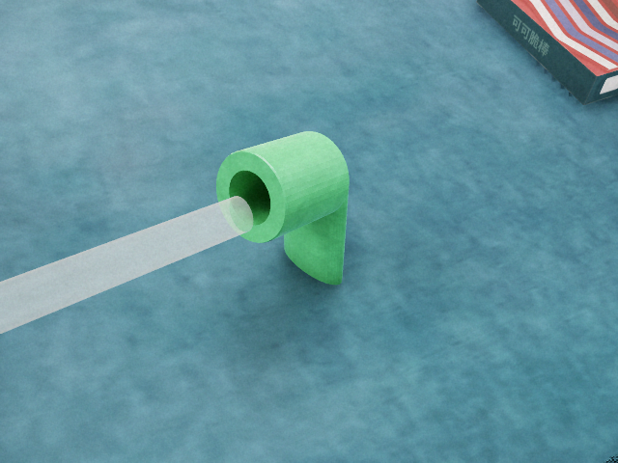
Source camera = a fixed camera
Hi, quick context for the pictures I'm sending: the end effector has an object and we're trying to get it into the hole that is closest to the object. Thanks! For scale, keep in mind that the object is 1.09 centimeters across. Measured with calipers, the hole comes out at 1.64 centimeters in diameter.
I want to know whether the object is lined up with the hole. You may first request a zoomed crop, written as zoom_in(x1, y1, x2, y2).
zoom_in(100, 150, 290, 340)
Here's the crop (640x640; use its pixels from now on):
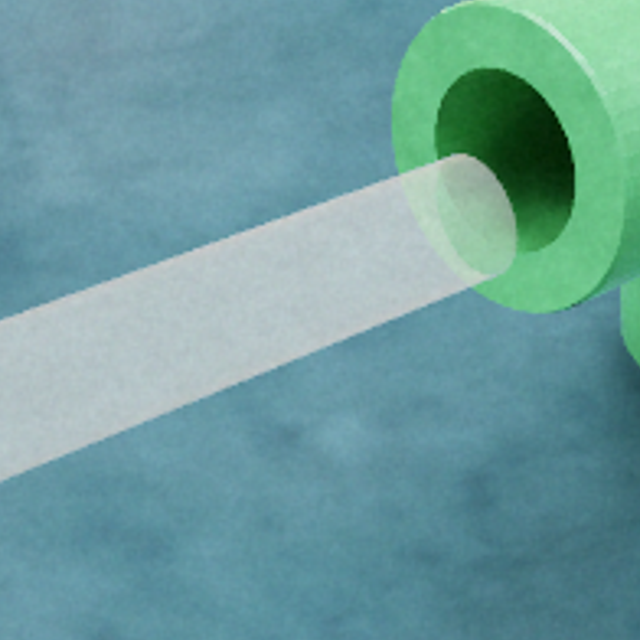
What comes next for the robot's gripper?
Swing the object's tail end 8° closer to the camera, pivoting on its leading end. Shift the object 3.5 mm up in the image and 2.6 mm closer to the camera. Then slide it straight in.
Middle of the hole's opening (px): (503,161)
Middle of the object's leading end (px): (475,215)
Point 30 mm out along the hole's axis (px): (233,261)
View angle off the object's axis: 56°
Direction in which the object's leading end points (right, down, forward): [0.71, -0.32, 0.62]
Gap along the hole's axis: 3.0 mm
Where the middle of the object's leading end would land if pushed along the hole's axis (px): (499,206)
